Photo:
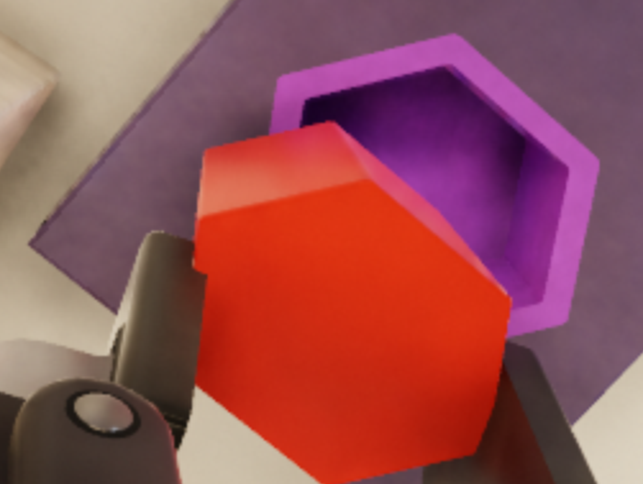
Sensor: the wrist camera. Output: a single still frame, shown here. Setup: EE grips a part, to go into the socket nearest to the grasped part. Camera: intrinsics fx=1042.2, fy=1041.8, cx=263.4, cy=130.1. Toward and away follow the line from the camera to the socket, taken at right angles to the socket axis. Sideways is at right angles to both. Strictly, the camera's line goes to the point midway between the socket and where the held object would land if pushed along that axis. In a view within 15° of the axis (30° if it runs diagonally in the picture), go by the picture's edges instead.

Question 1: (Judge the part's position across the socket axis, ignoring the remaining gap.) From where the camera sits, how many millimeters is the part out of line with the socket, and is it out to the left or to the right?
17 mm, to the left
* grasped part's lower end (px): (315, 240)
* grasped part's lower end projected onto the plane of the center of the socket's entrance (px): (314, 235)
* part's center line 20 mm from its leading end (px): (328, 282)
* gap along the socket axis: 2 mm
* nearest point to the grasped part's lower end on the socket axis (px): (428, 206)
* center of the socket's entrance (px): (425, 202)
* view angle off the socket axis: 17°
